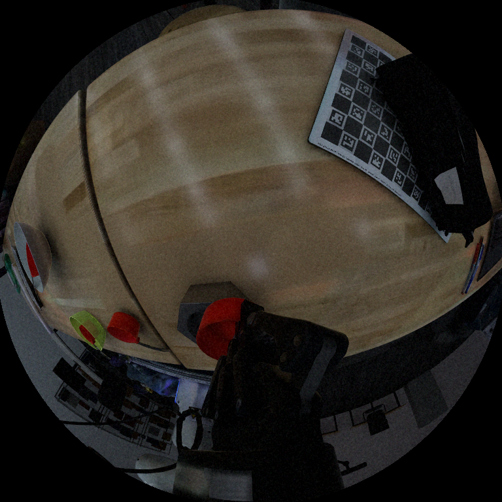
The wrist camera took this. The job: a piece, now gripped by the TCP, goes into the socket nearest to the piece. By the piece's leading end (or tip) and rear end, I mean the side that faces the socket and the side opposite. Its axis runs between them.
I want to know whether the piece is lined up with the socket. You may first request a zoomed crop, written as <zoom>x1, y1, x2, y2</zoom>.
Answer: <zoom>180, 230, 350, 400</zoom>
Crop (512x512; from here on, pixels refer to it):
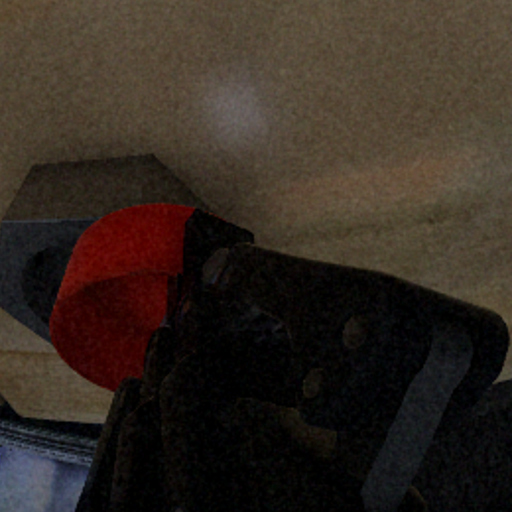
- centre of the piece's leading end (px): (166, 272)
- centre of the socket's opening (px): (102, 304)
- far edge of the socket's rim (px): (95, 348)
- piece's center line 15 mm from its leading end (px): (164, 302)
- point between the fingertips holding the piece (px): (211, 237)
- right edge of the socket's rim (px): (187, 323)
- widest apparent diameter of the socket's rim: 173 px
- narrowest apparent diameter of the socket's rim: 102 px
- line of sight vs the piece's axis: 46°
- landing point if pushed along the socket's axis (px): (167, 264)

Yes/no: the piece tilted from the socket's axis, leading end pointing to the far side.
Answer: yes

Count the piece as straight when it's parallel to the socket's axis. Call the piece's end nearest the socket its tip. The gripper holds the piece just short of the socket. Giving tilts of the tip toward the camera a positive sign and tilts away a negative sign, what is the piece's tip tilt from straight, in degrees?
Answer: -2°

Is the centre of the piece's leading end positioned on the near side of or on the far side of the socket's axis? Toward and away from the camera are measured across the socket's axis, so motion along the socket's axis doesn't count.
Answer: near side

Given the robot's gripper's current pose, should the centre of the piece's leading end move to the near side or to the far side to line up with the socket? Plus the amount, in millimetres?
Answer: 34.0 mm to the far side

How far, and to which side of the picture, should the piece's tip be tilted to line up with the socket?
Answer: 4° to the right

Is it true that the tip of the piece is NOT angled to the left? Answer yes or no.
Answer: no
